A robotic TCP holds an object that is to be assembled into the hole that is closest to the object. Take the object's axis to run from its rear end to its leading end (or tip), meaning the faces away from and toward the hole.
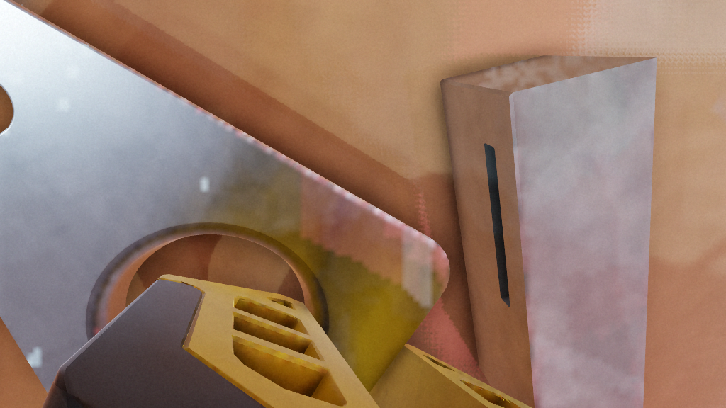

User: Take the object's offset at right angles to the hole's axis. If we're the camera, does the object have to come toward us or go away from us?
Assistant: toward us

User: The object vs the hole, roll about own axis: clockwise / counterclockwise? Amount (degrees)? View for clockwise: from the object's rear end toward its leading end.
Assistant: 0 degrees

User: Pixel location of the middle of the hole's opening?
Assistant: [497, 229]

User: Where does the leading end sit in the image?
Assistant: [448, 263]

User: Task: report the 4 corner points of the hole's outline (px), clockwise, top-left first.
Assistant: [483, 142], [494, 147], [510, 309], [500, 297]

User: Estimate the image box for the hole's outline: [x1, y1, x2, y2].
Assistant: [483, 142, 510, 309]

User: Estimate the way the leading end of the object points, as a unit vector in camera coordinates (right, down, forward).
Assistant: [0.97, -0.25, 0.08]

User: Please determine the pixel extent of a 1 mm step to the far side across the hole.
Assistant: 1.8

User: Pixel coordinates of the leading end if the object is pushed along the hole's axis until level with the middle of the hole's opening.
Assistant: [501, 249]

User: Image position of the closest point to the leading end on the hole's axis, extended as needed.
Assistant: [444, 244]

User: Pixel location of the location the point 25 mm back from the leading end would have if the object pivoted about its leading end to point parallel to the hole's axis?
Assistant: [327, 296]
